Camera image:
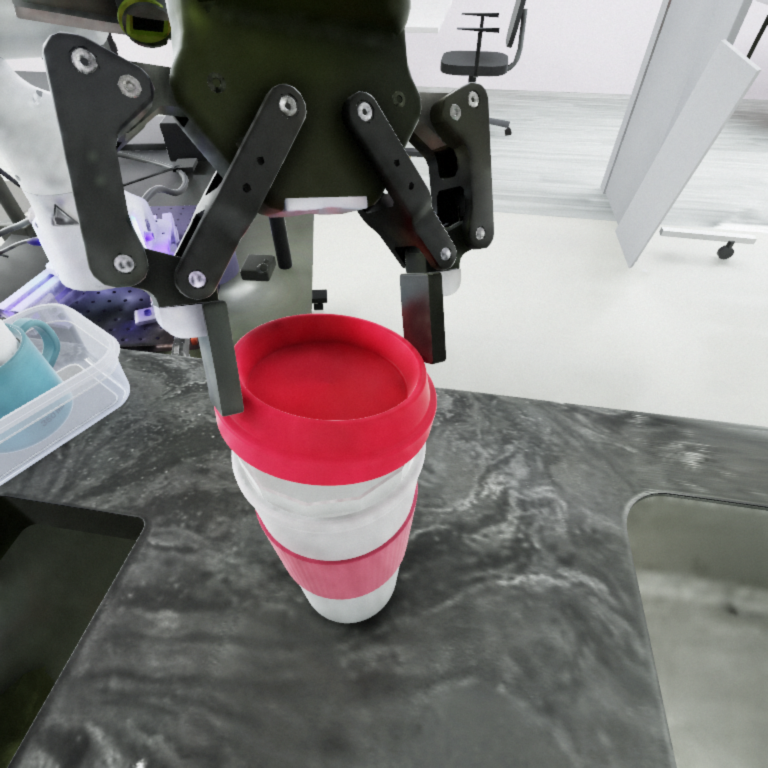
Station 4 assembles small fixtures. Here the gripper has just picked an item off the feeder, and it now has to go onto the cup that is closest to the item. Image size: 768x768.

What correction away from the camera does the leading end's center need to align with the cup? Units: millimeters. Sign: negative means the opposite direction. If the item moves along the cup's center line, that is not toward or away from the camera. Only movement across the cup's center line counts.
0.8

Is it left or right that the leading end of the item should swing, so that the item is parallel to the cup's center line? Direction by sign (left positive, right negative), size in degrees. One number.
-9

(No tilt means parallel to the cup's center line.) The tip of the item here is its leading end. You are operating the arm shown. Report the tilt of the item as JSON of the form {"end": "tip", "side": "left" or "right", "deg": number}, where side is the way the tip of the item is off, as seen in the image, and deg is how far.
{"end": "tip", "side": "left", "deg": 9}

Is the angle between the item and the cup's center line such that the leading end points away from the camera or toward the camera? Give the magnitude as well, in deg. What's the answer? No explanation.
Toward, 8°
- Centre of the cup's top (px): [327, 424]
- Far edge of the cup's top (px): [319, 364]
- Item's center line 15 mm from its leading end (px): [329, 376]
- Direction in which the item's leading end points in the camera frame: [-0.12, 0.80, 0.59]
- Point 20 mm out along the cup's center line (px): [323, 394]
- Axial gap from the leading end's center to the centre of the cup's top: 14.5 mm
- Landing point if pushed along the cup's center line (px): [330, 425]
